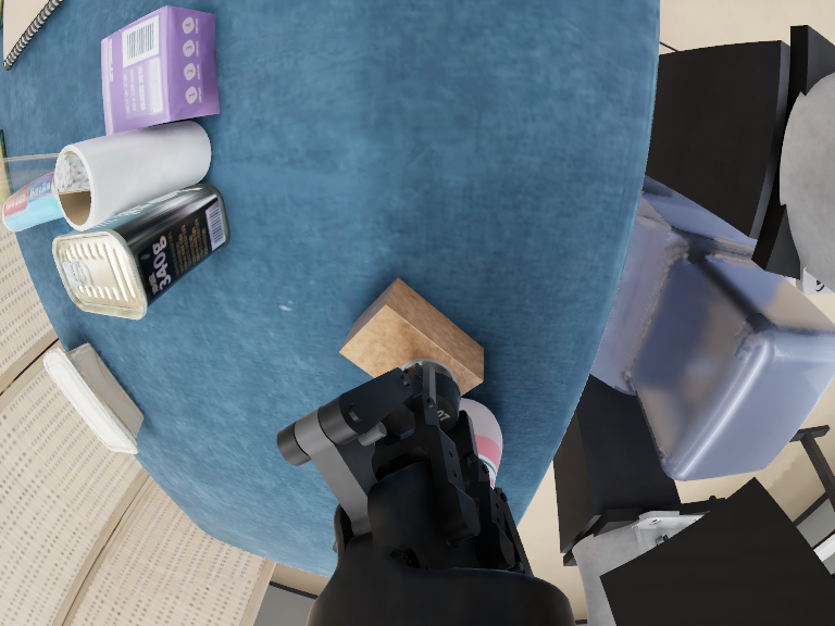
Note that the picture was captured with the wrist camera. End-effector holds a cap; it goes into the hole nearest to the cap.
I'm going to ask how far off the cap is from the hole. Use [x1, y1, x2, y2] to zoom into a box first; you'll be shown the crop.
[380, 320, 510, 450]
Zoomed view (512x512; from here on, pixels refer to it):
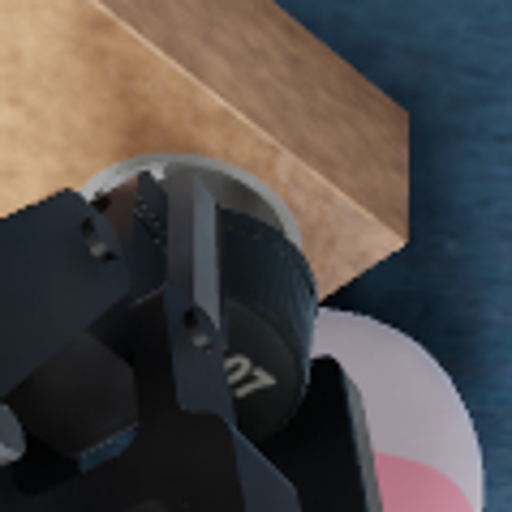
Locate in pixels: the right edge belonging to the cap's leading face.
(316, 313)
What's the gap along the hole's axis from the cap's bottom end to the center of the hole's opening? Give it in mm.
20.2 mm
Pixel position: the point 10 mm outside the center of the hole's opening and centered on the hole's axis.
(175, 286)
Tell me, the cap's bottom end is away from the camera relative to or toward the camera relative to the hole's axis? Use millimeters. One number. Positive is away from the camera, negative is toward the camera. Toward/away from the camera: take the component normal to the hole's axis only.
-10.1
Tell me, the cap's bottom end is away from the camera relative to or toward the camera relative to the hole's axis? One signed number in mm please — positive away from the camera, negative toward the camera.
-10.1
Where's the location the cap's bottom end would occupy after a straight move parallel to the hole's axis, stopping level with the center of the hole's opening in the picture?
(226, 202)
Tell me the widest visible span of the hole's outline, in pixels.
208
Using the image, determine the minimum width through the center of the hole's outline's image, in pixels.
147
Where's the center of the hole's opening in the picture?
(183, 242)
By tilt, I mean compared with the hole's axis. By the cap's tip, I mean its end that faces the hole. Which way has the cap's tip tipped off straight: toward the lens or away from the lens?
Away from the lens, by 9°.
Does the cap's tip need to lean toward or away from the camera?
It needs to lean toward the camera.
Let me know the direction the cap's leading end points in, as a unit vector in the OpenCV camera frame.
[0.15, -0.41, 0.90]
